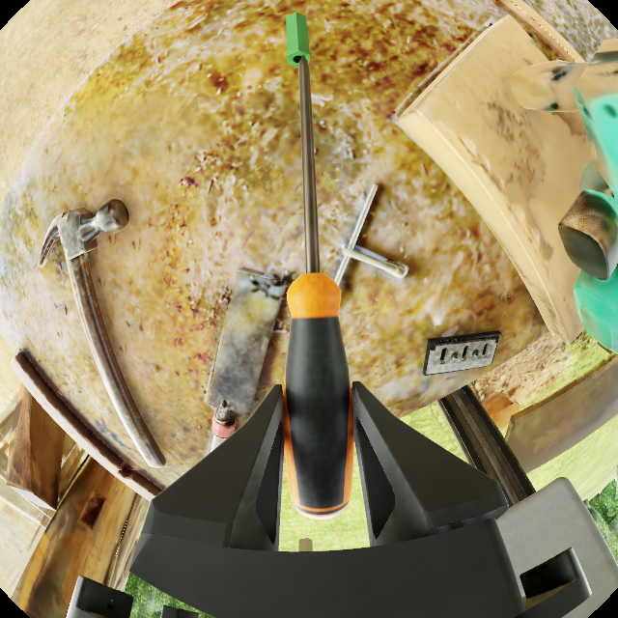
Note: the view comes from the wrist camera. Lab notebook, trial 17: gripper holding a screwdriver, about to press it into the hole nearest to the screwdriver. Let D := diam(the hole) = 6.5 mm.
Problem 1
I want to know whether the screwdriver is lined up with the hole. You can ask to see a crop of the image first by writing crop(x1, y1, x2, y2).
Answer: crop(260, 10, 360, 110)
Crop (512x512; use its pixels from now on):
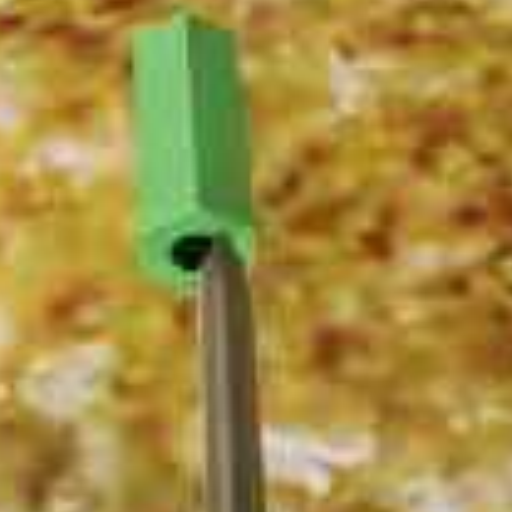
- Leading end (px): (222, 234)
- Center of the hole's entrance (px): (197, 253)
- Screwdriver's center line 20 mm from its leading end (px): (228, 347)
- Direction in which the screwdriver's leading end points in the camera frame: [-0.04, -1.00, -0.01]
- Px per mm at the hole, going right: 9.1
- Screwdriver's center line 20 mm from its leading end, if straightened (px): (231, 348)
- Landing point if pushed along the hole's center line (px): (221, 227)
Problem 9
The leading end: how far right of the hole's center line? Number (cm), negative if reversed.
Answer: 0.28
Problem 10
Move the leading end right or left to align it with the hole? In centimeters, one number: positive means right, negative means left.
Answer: -0.28
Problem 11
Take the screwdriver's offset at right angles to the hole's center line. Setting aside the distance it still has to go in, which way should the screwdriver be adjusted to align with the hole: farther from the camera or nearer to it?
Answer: Farther
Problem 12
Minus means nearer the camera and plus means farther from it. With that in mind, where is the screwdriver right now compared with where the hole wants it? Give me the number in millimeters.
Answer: -4.0 mm
